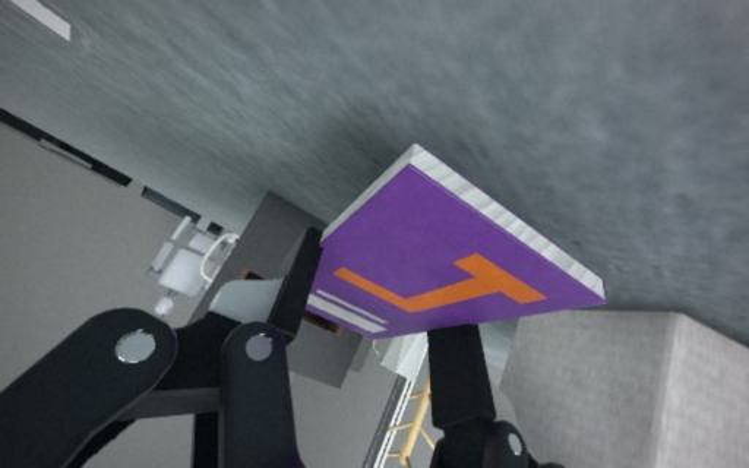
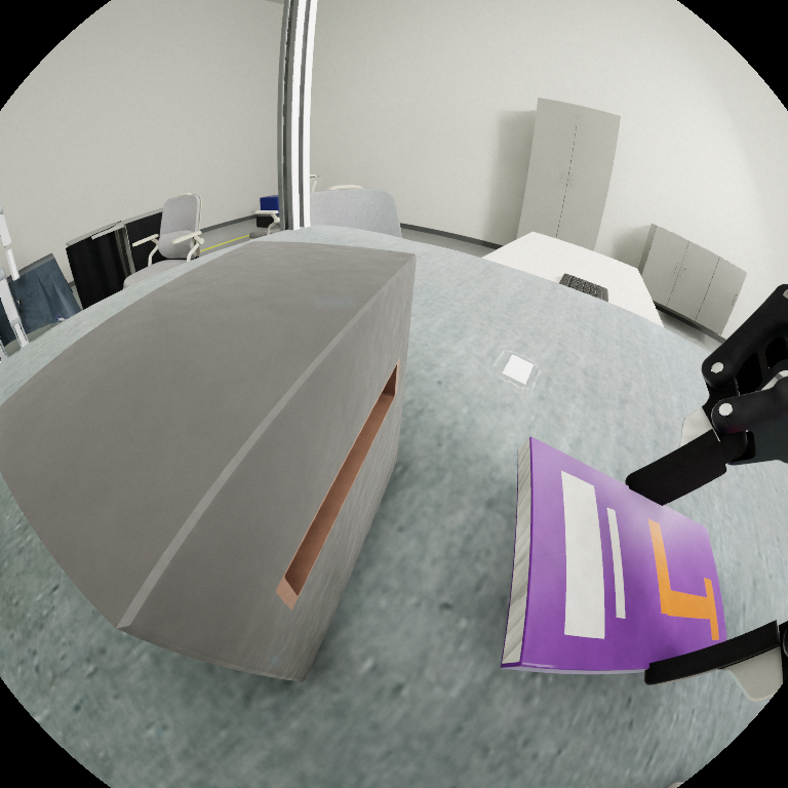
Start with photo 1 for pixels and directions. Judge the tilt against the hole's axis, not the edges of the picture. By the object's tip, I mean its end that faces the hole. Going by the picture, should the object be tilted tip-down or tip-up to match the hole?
tip-up
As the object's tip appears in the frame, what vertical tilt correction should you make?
Tip tilted up
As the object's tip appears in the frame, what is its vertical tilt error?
Tip tilted down
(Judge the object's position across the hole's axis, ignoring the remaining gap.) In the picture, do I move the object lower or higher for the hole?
Move it lower in the picture.
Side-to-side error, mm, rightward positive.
7.4 mm
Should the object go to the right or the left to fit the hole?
It should go to the left.
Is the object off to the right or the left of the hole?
It's off to the right.
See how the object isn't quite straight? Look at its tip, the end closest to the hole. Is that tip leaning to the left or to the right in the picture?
Left
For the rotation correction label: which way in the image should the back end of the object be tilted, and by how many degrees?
Left, 6°
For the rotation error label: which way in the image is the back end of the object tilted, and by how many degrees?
Right, 6°
